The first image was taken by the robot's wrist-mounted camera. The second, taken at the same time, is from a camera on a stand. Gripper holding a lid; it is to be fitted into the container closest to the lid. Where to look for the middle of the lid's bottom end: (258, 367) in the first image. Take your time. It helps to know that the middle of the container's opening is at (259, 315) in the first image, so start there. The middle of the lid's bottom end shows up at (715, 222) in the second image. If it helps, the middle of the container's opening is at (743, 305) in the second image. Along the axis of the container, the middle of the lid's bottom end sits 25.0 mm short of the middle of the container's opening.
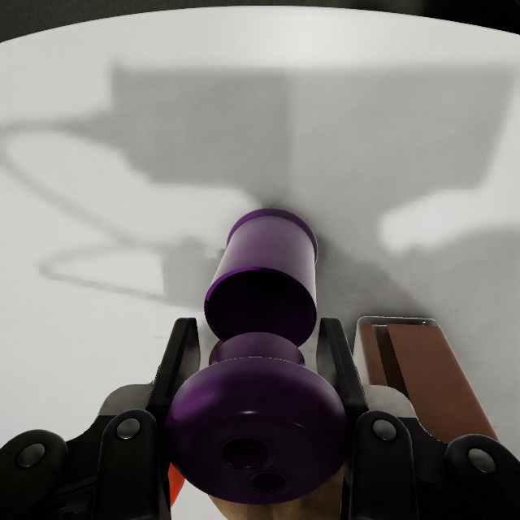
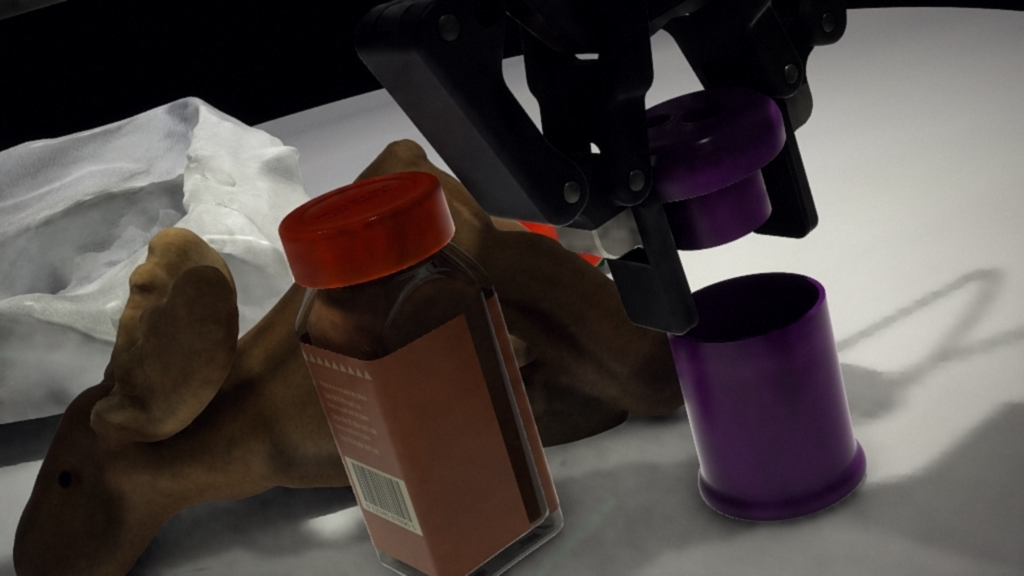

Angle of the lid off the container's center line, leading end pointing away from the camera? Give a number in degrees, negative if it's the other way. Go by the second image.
4
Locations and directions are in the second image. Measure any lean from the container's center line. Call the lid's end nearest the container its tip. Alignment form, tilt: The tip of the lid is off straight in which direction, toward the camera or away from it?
The tip is off straight by 4° away from the camera.
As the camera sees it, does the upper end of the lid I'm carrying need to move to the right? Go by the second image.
Yes
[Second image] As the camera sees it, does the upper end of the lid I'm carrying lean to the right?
No
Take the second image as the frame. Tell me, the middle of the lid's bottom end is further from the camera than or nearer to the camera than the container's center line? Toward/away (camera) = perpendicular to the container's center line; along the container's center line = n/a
nearer
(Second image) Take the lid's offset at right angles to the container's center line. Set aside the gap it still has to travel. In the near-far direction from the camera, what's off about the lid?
It's too near the camera.
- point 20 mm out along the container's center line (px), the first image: (251, 354)
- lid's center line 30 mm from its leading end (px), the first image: (256, 466)
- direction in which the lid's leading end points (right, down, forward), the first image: [0.02, -0.49, 0.87]
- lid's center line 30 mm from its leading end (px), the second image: (682, 116)
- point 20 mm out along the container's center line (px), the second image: (728, 236)
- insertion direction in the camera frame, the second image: [0.27, 0.90, 0.34]
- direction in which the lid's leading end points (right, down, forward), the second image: [0.34, 0.86, 0.39]
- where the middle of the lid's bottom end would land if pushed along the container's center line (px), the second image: (735, 309)
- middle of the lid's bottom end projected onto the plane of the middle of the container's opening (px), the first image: (266, 316)
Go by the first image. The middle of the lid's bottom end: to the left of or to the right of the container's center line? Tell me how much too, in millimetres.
right, 3 mm
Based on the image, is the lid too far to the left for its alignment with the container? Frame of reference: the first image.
No
